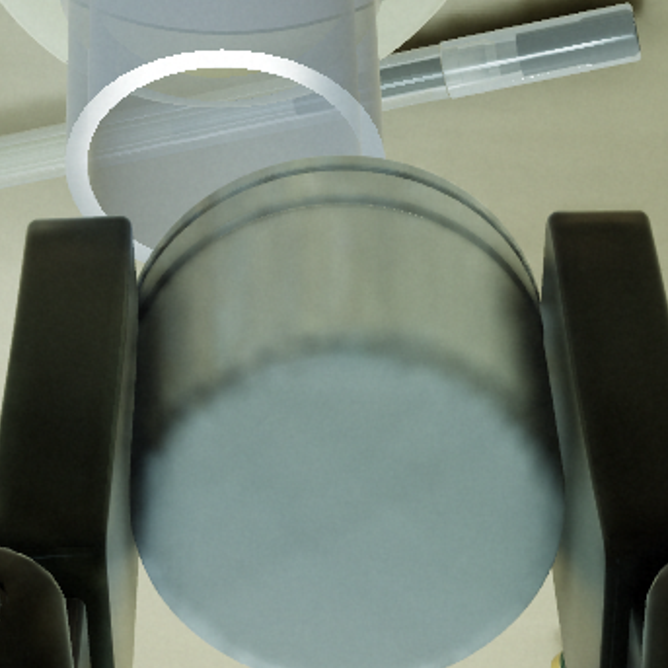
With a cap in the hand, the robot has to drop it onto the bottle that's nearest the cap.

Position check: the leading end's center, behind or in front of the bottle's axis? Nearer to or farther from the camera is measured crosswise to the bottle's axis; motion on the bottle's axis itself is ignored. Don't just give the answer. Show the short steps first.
Leading end at (332, 335), bottle at (226, 171)
Gap along the axis ≈ 11.5 mm
Pushed straight on, it lands at (328, 226)
Its miss has a component of 56.9 px away from the viewer
Scale that way ≈ 9.03 px/mm
Offset = 56.9 / 9.03 = 6.3 mm
Answer: behind
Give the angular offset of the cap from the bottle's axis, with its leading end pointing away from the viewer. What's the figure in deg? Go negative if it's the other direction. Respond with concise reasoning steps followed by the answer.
Leading end at (332, 335)
20 mm back along its center line: (337, 486)
If it were straight, that would be at (339, 550)
The difference has a component of 53.5 px toward the viewer
At about 8.77 px/mm, that's 53.5 / 8.77 = 6.1 mm
Its tail end leans asin(6.1 / 20) = 18° that way, so its leading end points away from the viewer
Answer: 18
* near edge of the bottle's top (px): (221, 49)
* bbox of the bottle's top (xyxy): [66, 50, 387, 279]
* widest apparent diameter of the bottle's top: 322 px
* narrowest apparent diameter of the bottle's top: 229 px
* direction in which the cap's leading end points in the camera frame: [0.04, -0.49, 0.87]
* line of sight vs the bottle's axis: 44°
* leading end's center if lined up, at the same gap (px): (225, 280)
